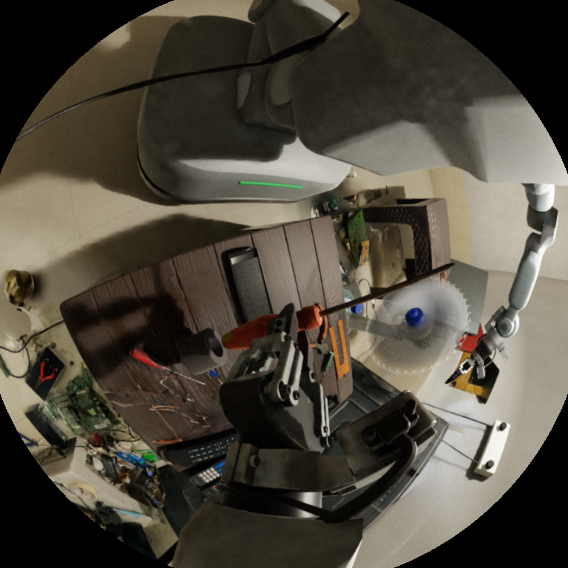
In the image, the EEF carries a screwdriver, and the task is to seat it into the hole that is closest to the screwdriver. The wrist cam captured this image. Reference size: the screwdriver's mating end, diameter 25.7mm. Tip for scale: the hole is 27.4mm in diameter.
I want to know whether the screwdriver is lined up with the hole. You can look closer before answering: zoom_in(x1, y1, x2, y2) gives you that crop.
zoom_in(190, 290, 290, 390)
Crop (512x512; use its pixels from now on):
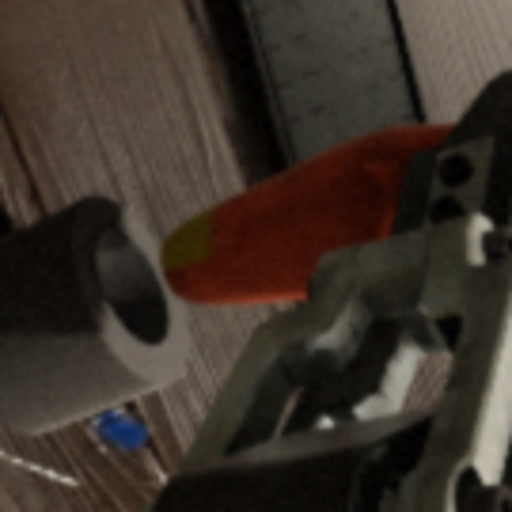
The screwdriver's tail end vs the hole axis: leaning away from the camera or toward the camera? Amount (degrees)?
toward, 12°
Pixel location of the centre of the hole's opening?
(133, 287)
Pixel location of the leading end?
(175, 269)
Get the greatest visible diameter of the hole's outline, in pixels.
124 px
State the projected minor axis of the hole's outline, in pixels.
55 px
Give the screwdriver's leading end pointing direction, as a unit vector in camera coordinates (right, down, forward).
[-0.90, 0.34, 0.27]
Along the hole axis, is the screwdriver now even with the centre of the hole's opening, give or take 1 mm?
no
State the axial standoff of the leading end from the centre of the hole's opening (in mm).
12.1 mm
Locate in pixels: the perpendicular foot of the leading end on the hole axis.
(178, 268)
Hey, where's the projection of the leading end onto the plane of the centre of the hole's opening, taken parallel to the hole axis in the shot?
(130, 288)
